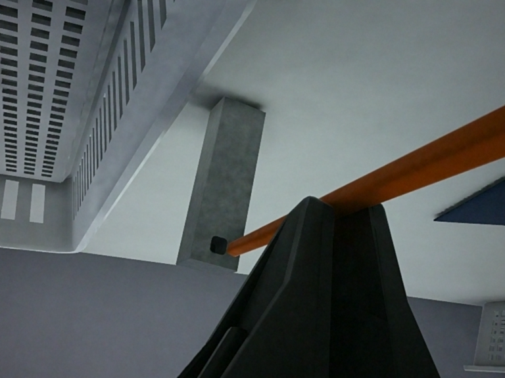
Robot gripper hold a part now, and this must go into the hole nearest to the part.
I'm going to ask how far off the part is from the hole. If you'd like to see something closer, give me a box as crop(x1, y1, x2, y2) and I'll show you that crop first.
crop(190, 210, 290, 310)
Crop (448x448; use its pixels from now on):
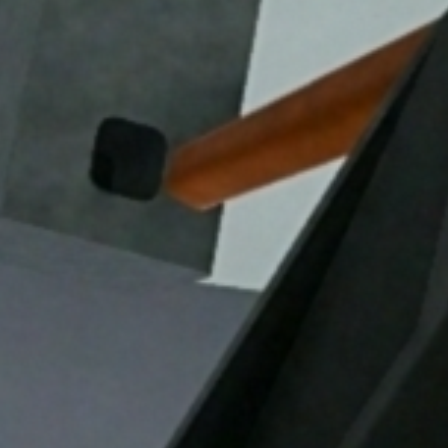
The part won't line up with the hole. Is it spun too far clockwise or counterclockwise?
It's spun 14.1° too far clockwise.
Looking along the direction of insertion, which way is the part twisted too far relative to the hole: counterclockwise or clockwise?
clockwise
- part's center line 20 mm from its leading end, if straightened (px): [313, 130]
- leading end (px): [190, 179]
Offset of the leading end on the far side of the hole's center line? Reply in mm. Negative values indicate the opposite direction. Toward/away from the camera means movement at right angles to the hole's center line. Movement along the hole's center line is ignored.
-2
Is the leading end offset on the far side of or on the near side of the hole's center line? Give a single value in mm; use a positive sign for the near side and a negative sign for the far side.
+2
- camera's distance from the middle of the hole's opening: 18.6 cm
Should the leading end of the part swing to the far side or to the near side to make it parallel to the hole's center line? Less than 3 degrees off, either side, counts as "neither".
neither
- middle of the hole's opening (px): [128, 158]
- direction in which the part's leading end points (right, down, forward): [-0.44, 0.28, 0.85]
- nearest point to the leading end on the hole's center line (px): [197, 128]
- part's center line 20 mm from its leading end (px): [315, 124]
